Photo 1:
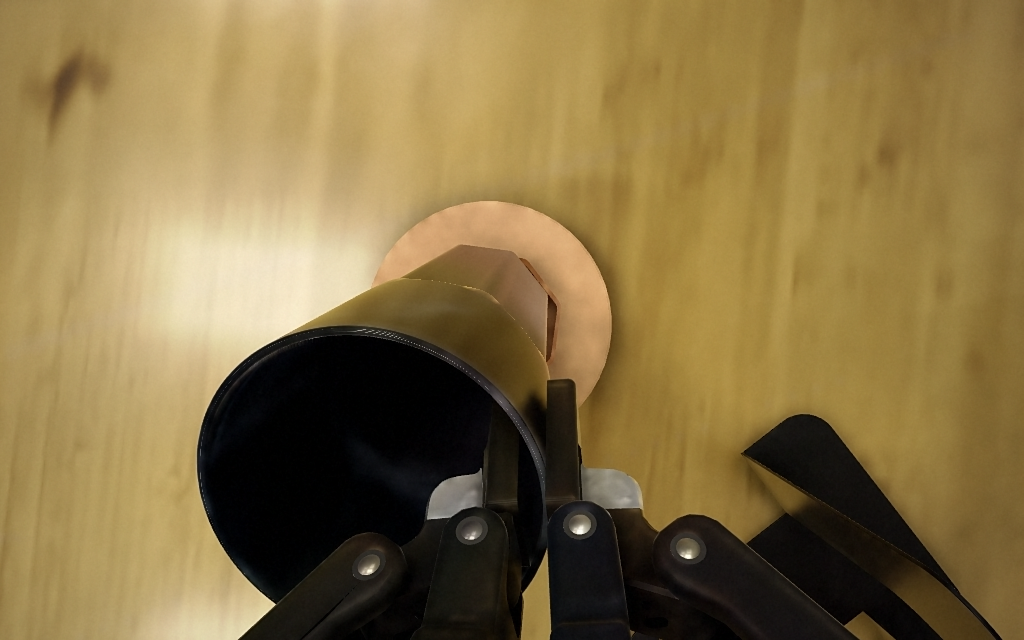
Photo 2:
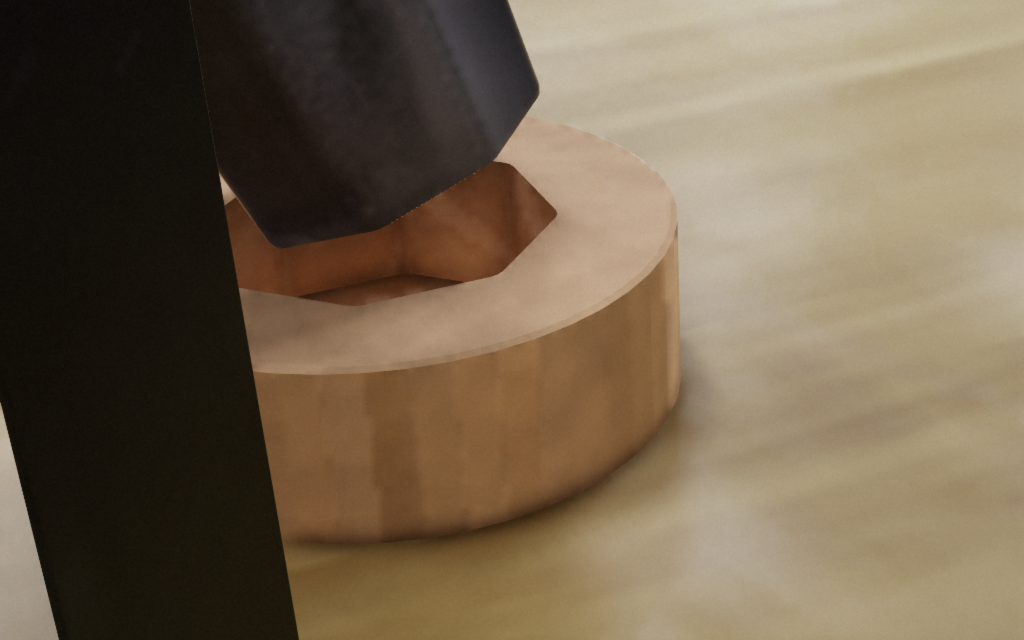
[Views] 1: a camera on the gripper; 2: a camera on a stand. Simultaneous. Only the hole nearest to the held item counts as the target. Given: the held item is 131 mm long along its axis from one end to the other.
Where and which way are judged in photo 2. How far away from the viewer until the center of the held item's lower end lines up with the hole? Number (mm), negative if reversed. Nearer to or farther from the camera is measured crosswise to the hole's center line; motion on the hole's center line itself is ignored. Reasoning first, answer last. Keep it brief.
Leading end at [394, 156], hole at [375, 220]
Gap along the axis ≈ 9.2 mm
Pushed straight in, it lands at [399, 207]
Its miss has a component of 11.2 px away from the viewer
Scale that way ≈ 2.53 px/mm
Offset = 11.2 / 2.53 = 4.4 mm
Answer: -4.4
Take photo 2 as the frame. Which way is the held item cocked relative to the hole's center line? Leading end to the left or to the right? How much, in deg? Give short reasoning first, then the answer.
Leading end at [394, 156]
20 mm back along its center line: [338, 52]
If it were straight, that would be at [382, 39]
The difference has a component of 45.6 px to the left
At about 6.33 px/mm, that's 45.6 / 6.33 = 7.2 mm
Its rear end leans asin(7.2 / 20) = 21° that way, so its leading end points to the right
Answer: 21° right
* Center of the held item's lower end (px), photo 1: [480, 309]
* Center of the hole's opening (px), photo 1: [488, 323]
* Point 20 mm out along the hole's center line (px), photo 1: [486, 323]
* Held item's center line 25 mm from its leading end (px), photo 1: [467, 331]
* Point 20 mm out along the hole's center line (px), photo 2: [363, 106]
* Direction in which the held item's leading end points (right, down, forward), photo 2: [0.42, 0.79, 0.46]
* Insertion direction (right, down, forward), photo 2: [0.06, 0.88, 0.47]
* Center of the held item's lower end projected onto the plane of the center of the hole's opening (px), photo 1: [482, 310]
